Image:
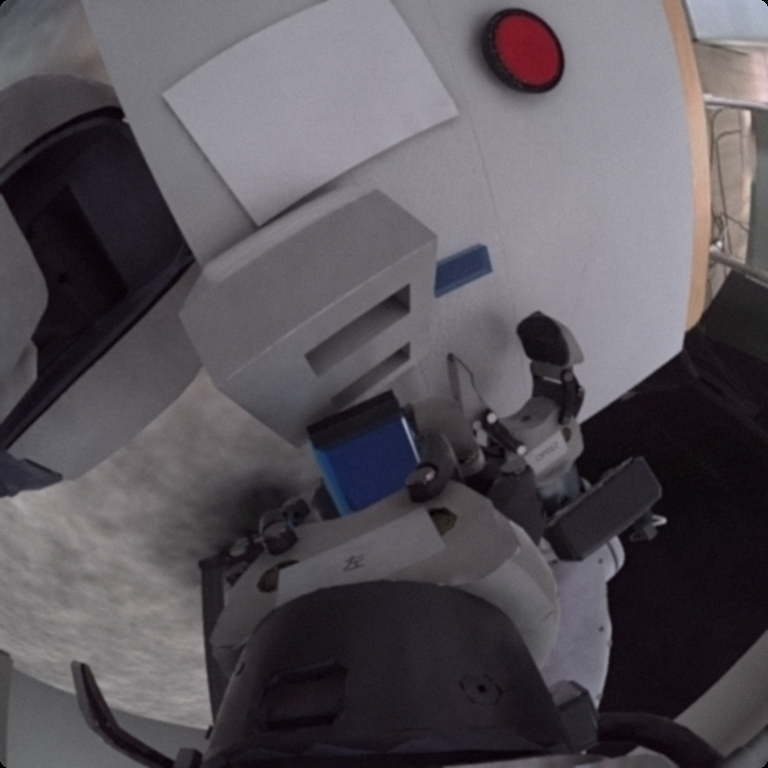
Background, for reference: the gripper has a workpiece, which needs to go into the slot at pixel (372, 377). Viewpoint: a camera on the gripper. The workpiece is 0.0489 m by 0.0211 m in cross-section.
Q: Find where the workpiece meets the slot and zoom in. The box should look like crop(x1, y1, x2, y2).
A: crop(210, 300, 480, 570)
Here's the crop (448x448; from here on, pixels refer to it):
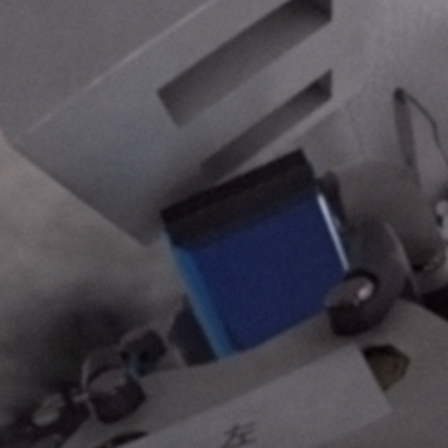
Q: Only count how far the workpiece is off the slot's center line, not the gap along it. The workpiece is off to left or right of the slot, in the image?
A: Left
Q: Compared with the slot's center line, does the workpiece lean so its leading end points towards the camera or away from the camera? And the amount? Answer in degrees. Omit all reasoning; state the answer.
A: towards, 1°
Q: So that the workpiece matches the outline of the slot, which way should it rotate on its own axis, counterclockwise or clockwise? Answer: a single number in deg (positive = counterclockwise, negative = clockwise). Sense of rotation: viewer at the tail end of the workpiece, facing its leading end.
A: -6
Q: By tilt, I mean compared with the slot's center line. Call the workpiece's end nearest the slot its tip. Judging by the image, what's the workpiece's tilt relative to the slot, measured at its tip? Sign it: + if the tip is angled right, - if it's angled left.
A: 15°
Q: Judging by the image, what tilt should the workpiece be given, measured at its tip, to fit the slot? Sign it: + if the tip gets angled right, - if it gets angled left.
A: -15°
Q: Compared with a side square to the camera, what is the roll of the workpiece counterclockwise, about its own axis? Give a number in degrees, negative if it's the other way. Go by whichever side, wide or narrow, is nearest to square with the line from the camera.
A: 7
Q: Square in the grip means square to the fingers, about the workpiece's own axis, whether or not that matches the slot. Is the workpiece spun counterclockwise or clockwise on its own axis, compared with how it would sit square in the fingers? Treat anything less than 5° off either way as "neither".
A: neither
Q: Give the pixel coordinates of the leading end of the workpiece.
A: (235, 184)
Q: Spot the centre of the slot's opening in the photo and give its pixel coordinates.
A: (270, 128)
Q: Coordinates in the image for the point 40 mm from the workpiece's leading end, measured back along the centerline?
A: (285, 304)
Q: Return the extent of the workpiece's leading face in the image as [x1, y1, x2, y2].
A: [158, 144, 307, 218]
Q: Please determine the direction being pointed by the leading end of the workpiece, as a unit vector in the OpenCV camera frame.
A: [-0.39, -0.87, 0.32]
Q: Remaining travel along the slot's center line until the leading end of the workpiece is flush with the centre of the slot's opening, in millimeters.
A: 7.9 mm
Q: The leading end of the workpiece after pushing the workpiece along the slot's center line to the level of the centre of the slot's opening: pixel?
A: (220, 164)
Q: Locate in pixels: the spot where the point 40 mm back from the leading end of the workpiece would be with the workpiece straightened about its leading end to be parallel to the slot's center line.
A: (315, 286)
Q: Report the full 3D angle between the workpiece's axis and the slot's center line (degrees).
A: 15°
